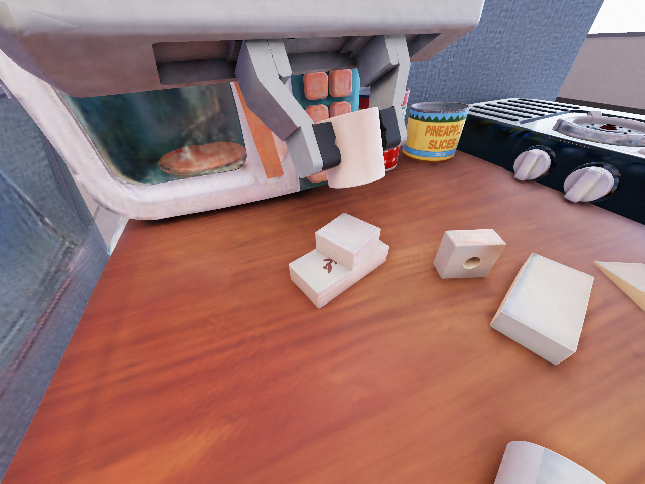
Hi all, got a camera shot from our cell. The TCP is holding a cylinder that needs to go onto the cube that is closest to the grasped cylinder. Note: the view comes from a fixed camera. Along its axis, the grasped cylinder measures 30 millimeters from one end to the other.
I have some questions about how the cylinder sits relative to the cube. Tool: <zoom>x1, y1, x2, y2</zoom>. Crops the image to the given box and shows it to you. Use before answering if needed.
<zoom>190, 70, 460, 340</zoom>
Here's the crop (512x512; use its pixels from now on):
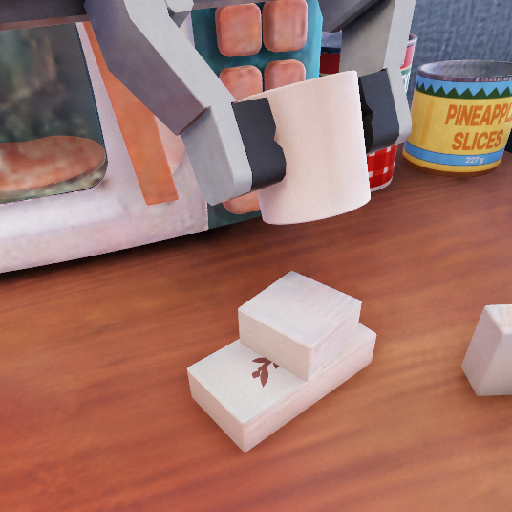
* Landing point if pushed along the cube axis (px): (308, 312)
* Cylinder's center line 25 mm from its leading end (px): (299, 107)
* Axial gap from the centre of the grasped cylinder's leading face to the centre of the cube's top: 36 mm
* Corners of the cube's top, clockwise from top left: (235, 308), (291, 269), (363, 300), (310, 348)

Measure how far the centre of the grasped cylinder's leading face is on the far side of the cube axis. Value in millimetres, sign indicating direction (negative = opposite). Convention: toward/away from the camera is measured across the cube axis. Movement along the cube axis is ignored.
-4

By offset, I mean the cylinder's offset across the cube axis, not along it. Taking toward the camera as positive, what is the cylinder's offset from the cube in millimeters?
4 mm

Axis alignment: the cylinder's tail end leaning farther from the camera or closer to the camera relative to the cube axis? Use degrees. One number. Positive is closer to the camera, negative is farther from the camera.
-14
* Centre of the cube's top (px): (299, 304)
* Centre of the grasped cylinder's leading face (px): (315, 208)
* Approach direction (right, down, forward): [0.03, 0.76, 0.65]
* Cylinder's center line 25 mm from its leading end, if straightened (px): (322, 108)
